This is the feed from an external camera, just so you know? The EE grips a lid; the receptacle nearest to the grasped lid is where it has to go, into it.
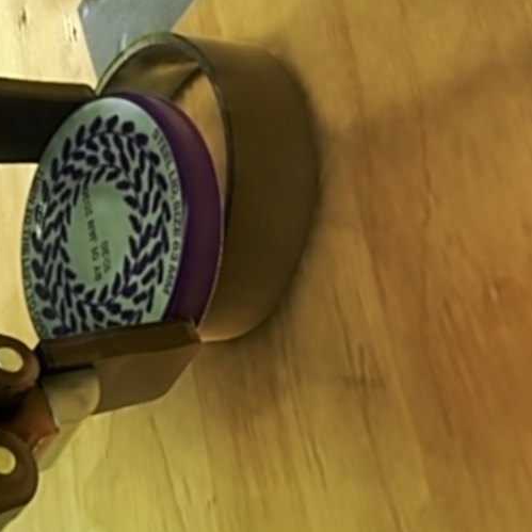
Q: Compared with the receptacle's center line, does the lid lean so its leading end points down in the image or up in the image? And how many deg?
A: 2 deg down

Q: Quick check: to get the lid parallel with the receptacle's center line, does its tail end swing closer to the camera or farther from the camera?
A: Farther

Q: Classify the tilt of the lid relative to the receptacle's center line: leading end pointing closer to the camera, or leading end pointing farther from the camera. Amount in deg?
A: 5 deg farther

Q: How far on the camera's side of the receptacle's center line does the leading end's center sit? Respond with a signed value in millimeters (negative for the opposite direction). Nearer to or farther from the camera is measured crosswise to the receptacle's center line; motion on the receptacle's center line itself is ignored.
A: 25.8

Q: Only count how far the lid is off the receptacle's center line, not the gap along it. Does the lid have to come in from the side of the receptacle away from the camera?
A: No

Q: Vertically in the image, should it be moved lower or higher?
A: Higher

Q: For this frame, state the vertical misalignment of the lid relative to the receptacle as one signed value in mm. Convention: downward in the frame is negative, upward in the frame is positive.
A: -12.1 mm
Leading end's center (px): (128,237)
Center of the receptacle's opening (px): (141,188)
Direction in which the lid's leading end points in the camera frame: [0.71, 0.13, 0.70]
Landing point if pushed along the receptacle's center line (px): (193,240)
